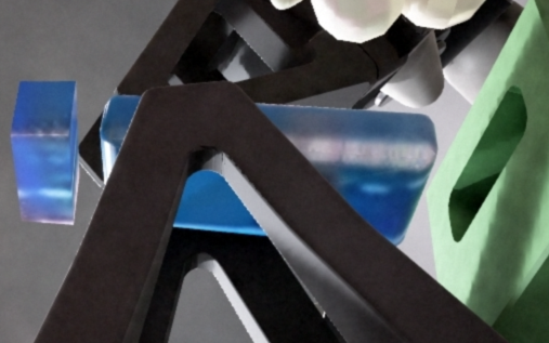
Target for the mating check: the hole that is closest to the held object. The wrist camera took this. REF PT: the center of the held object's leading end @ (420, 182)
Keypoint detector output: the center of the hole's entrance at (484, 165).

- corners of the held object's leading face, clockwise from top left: (437, 110), (447, 154), (404, 251), (397, 208)
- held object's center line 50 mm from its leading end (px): (113, 161)
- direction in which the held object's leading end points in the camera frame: [0.99, 0.07, 0.07]
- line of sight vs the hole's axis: 69°
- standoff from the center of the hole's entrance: 9 mm
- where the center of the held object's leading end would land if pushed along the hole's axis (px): (470, 195)
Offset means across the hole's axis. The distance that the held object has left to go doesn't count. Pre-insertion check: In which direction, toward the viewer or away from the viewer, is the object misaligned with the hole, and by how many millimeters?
Away from the viewer, 2 mm
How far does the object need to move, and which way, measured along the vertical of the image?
5 mm toward the top
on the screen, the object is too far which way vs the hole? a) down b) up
a
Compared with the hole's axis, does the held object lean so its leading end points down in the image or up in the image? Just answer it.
up
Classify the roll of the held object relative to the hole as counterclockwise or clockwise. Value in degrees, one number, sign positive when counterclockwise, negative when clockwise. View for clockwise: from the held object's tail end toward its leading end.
-8
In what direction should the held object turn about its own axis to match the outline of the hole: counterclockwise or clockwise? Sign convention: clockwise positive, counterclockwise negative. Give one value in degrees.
-8
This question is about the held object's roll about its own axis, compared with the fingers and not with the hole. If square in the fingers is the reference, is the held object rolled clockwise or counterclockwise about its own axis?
counterclockwise
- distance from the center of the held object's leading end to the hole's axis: 6 mm
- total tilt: 10°
